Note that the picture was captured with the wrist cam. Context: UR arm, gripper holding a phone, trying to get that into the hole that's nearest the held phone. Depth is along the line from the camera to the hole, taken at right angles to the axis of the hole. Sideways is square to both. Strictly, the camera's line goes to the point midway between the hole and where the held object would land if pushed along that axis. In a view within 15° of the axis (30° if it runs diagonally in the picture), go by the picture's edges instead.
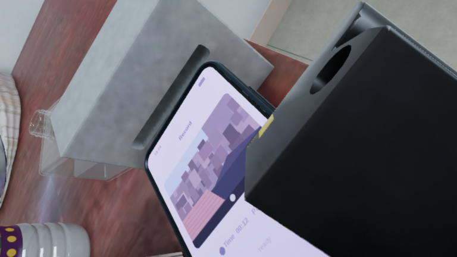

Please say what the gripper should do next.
Turn the phone 4.7° clockwise, as seen from its tail end. Shift the phone 1 mm to the right and 2 mm further from the camera. Then push it straight in.
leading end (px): (177, 112)
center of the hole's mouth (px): (169, 100)
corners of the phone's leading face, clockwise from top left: (201, 60), (213, 67), (156, 155), (143, 154)
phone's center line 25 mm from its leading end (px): (196, 139)
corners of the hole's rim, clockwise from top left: (199, 42), (211, 51), (143, 150), (129, 147)
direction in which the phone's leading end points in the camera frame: [-0.52, -0.60, 0.61]
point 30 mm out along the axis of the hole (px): (192, 129)
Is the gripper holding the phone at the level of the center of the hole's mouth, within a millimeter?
no
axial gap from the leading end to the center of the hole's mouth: 14 mm
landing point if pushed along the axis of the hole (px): (166, 99)
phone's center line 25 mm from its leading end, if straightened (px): (198, 139)
